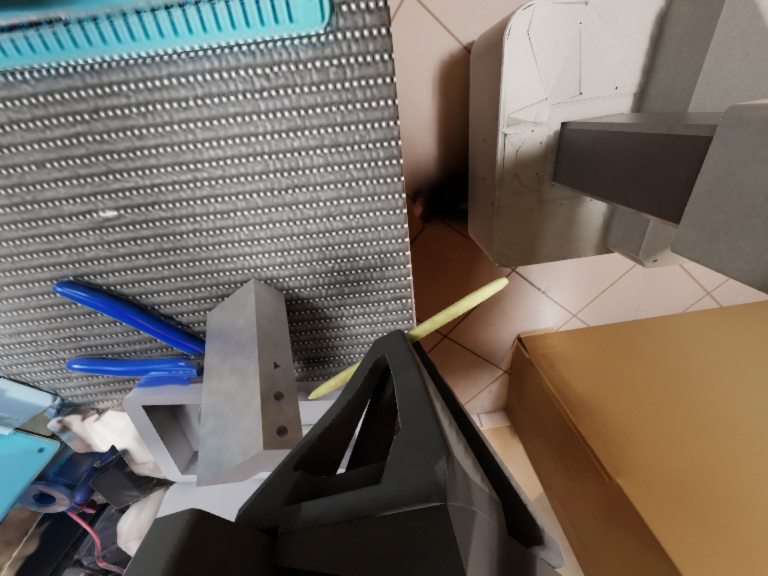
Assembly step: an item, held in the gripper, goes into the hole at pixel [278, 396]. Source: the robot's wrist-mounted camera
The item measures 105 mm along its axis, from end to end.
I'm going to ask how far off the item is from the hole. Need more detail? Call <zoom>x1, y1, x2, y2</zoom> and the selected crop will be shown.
<zoom>250, 370, 350, 470</zoom>
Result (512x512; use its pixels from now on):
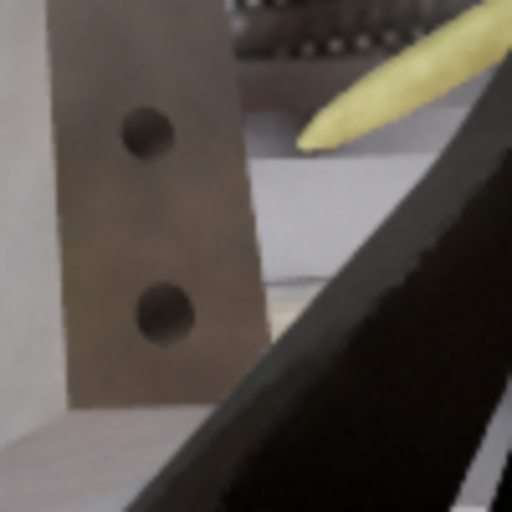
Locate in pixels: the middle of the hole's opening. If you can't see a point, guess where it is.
(148, 134)
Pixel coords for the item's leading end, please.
(303, 144)
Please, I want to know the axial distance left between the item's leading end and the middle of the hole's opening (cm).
1.8 cm
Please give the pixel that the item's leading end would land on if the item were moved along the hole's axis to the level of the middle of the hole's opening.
(168, 222)
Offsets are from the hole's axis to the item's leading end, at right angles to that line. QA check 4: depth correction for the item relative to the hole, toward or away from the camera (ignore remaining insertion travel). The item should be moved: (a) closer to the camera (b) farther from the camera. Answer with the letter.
b
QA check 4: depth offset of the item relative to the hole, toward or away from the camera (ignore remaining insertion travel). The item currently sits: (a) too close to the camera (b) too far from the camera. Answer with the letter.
a
